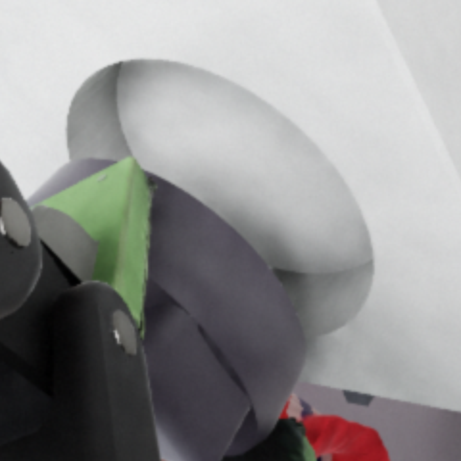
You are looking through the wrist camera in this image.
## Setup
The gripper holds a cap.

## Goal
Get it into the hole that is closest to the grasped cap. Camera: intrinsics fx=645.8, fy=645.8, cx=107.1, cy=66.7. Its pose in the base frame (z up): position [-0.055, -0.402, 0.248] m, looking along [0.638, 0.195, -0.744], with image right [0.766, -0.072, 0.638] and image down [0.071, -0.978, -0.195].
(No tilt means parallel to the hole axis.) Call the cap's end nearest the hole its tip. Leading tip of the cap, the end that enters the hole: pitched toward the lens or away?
Toward the lens

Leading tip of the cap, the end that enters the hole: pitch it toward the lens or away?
Away

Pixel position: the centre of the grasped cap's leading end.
[163, 276]

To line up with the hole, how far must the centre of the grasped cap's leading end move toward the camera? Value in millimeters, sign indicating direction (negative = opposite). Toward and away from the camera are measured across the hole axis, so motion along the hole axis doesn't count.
22.0

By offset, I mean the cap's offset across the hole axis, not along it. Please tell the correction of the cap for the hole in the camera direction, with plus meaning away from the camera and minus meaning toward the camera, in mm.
-22.0 mm

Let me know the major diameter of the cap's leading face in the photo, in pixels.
317 px

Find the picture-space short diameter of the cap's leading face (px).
143 px

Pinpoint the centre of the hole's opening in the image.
[198, 207]

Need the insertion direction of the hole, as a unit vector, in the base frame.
[0.83, 0.57, 0.00]

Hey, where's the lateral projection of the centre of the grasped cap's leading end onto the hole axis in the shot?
[189, 218]

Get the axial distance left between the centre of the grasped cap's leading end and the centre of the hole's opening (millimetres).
3.1 mm

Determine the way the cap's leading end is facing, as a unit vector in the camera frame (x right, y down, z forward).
[0.60, -0.53, 0.60]

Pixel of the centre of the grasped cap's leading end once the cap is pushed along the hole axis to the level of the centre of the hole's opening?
[171, 266]

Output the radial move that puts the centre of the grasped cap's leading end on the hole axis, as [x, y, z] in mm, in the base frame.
[-8.2, 12.0, 16.7]

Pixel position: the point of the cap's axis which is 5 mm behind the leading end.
[149, 294]

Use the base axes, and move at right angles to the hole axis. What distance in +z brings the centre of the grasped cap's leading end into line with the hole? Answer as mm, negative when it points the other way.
16.7
